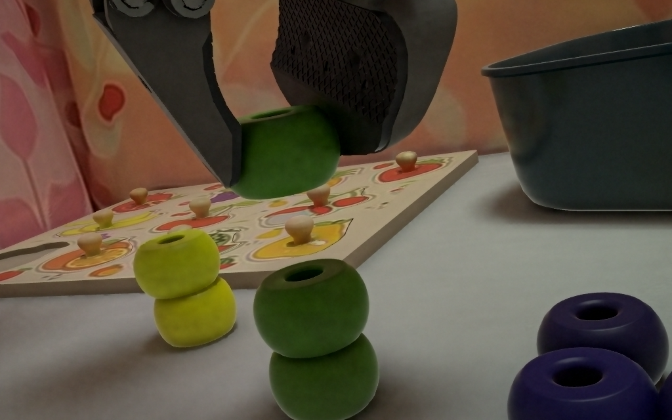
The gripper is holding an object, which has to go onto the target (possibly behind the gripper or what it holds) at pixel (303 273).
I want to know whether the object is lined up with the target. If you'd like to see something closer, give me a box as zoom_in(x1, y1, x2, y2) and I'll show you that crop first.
zoom_in(150, 50, 410, 310)
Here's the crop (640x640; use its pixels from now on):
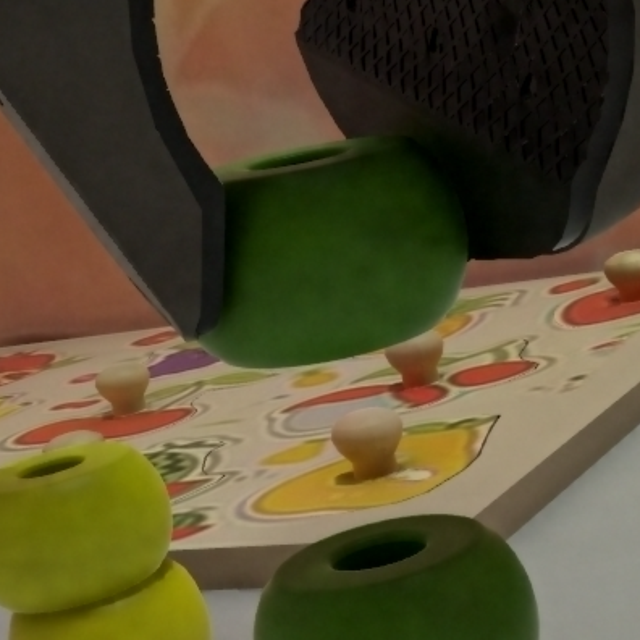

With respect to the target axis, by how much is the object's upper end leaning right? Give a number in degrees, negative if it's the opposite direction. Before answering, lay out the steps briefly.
Leading end at (334, 337)
10 mm back along its center line: (315, 243)
If it were straight, that would be at (312, 243)
The difference has a component of 2.6 px right
At about 9.82 px/mm, that's 2.6 / 9.82 = 0.3 mm
Its upper end leans asin(0.3 / 10) = 2° that way, so its leading end points left
Final answer: 2

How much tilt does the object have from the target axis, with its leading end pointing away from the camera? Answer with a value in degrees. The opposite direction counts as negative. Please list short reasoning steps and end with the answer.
If it were straight, the object would be seen about 80° from end-on
It's seen about 78° from end-on
Its upper end leans 80 - 78 = 2° toward the camera, so its leading end points away from the camera
Final answer: 2

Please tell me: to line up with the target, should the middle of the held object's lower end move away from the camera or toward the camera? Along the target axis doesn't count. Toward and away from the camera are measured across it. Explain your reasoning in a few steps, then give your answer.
Leading end at (334, 337), target at (377, 550)
Gap along the axis ≈ 23.9 mm
Pushed straight on, it lands at (384, 554)
Its miss has a component of 5.5 px toward the camera
Scale that way ≈ 2.74 px/mm
Offset = 5.5 / 2.74 = 2.0 mm
Final answer: Away

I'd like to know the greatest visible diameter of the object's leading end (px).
250 px

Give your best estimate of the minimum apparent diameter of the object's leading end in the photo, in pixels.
51 px

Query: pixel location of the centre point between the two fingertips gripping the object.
(319, 309)

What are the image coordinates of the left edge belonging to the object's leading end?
(209, 362)

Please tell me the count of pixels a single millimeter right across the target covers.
9.3

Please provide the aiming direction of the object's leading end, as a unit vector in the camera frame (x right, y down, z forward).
[0.18, 0.95, 0.25]
